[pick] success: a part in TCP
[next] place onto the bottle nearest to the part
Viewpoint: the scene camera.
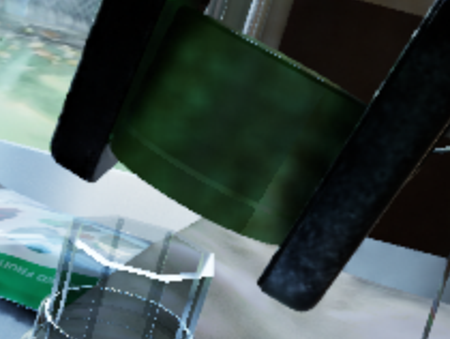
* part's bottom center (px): (200, 192)
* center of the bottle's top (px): (141, 245)
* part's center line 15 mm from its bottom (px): (264, 77)
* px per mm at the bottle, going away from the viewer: 2.7
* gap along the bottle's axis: 8.1 mm
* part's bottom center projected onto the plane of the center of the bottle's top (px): (181, 252)
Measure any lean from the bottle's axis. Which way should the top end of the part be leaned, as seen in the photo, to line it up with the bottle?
Left
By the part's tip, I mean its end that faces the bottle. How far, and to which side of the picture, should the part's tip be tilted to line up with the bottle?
12° to the right
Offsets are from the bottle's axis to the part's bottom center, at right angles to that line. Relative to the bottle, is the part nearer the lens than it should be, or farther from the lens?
Farther
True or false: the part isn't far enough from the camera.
False
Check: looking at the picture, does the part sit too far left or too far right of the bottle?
Too far right
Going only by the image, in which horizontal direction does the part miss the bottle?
Rightward
